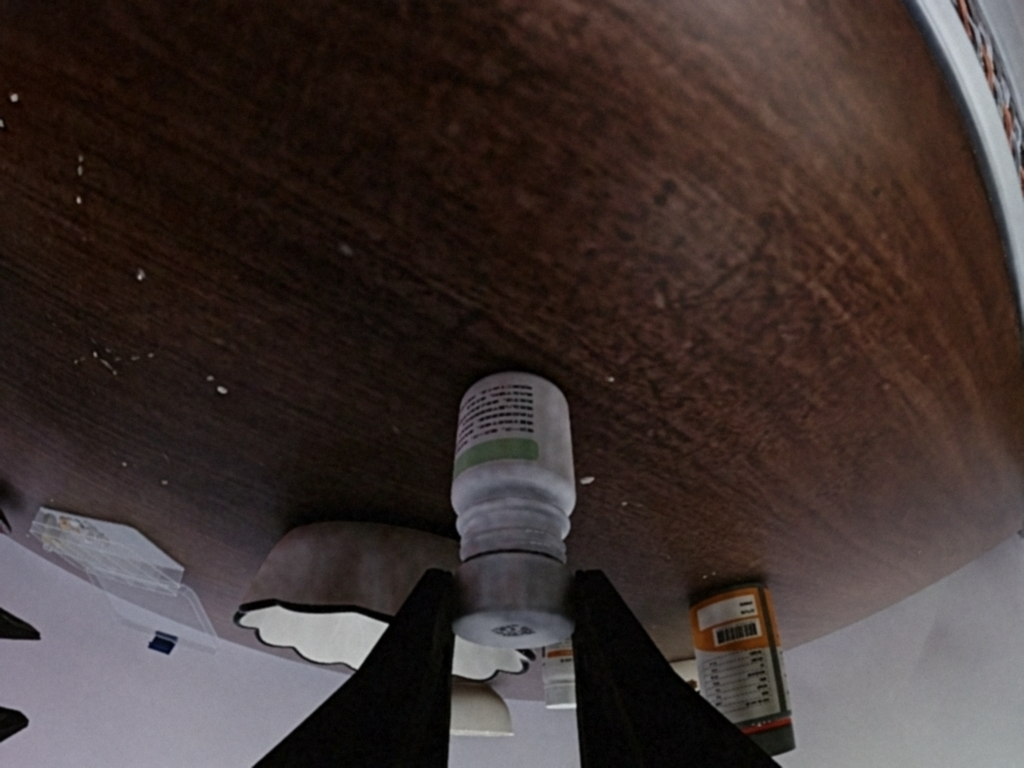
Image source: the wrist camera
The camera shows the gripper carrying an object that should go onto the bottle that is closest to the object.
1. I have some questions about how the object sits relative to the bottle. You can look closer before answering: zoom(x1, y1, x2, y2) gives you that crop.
zoom(400, 460, 630, 690)
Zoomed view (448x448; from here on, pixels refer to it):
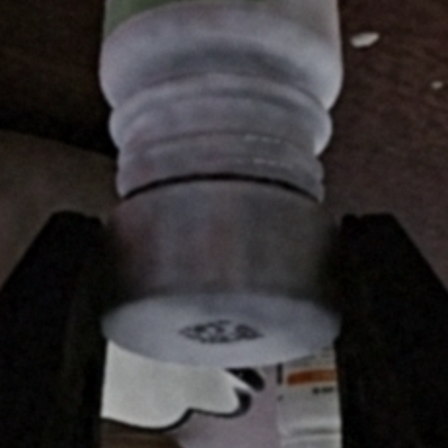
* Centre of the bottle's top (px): [219, 219]
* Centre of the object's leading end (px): [221, 234]
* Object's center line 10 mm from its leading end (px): [220, 318]
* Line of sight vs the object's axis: 64°
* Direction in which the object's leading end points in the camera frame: [0.00, -0.65, 0.76]
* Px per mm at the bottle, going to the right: 9.1
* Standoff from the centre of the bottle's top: 2 mm
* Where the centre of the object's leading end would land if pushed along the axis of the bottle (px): [221, 218]
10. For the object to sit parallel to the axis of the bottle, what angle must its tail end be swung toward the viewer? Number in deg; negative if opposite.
-5
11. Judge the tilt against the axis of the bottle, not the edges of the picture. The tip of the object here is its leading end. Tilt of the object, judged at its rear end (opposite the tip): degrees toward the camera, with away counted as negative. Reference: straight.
5°
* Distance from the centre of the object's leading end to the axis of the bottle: 0 mm
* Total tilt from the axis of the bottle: 5°
